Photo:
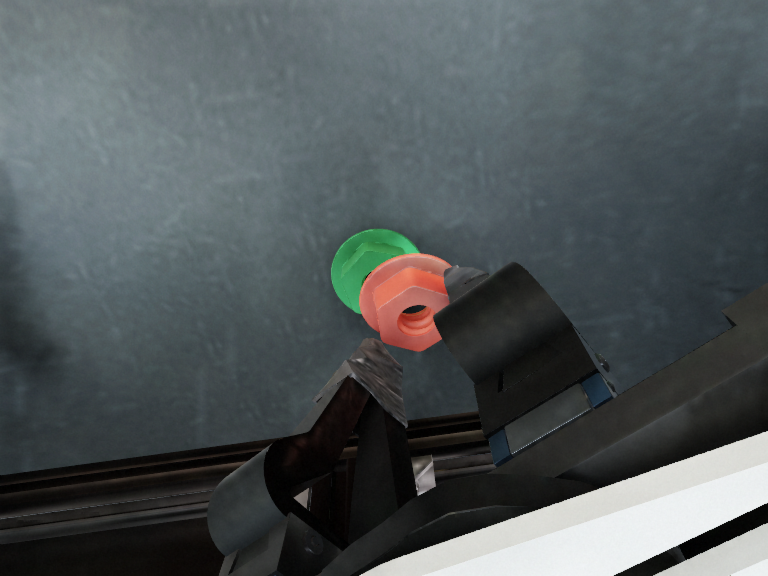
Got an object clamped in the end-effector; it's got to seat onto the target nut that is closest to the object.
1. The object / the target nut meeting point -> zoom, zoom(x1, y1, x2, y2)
zoom(290, 180, 520, 410)
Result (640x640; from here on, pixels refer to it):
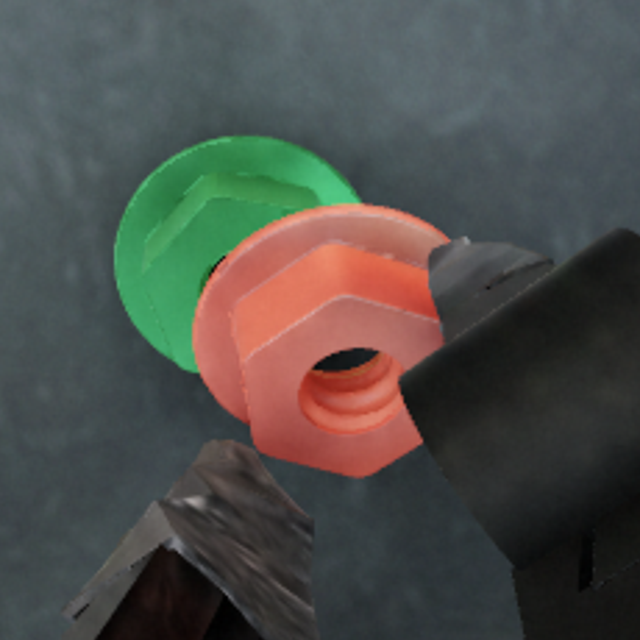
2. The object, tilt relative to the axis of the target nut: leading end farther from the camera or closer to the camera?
Closer
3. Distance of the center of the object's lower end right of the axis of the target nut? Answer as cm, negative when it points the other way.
1.0
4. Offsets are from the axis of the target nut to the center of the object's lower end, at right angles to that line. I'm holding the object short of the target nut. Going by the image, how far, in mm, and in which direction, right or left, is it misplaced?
10 mm, right
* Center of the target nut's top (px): (248, 295)
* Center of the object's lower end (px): (337, 324)
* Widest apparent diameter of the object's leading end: 291 px
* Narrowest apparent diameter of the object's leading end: 230 px
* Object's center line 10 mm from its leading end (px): (349, 376)
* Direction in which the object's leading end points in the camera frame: [-0.10, -0.58, 0.81]
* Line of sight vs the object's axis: 38 deg
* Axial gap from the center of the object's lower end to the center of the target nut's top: 1.1 cm
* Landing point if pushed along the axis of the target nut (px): (329, 291)
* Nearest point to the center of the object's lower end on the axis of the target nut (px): (251, 328)
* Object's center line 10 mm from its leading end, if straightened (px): (345, 359)
